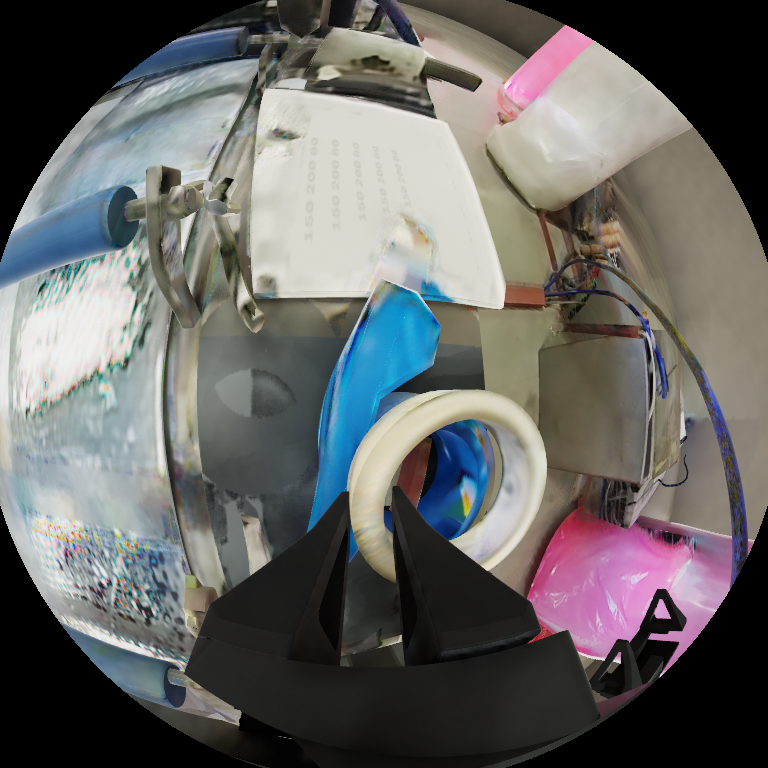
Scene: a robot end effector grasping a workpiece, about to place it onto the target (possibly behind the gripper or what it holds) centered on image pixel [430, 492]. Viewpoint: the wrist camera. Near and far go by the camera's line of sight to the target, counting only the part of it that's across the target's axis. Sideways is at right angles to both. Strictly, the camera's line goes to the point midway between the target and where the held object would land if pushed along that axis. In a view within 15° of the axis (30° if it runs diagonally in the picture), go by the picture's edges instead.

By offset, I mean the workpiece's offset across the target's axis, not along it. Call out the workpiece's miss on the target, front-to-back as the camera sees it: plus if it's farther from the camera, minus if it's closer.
-6 mm
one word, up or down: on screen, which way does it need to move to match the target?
down
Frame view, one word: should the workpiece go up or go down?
down
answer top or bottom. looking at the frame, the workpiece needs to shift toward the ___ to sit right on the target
bottom
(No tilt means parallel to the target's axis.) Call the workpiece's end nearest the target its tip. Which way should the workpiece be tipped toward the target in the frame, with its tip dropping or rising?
dropping
